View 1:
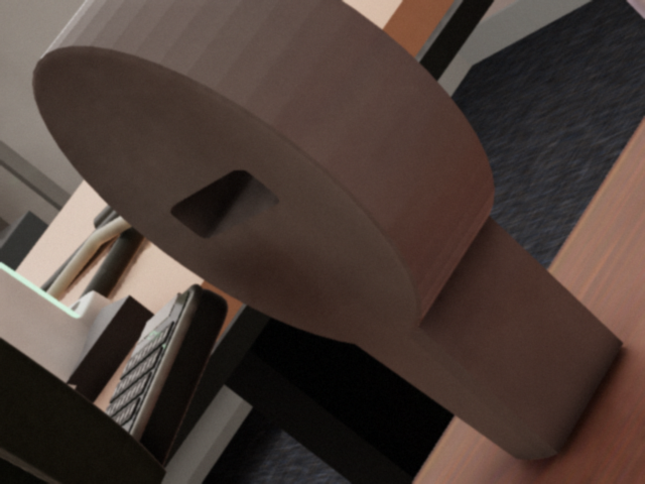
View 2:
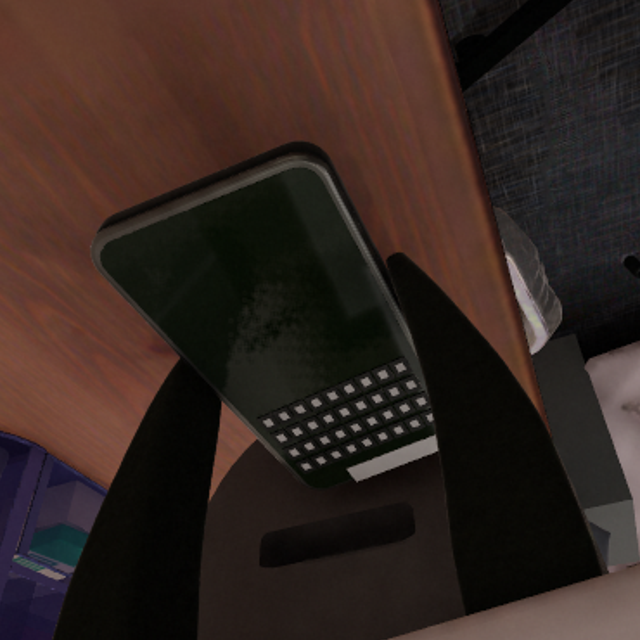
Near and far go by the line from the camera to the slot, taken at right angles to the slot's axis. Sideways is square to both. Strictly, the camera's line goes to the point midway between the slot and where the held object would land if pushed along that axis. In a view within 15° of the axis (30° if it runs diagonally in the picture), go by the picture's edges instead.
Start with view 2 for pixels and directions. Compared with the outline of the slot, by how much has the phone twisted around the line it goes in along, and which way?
Anticlockwise, 6°.
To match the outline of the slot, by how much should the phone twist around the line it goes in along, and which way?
Clockwise, 6°.
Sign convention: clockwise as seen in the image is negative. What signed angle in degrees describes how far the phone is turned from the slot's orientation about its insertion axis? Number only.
6
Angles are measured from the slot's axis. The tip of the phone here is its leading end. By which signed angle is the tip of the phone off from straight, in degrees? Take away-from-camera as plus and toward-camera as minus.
-11°
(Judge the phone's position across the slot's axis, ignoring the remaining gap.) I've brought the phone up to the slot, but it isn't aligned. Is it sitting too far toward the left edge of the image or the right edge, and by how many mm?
The right edge, 30.6 mm
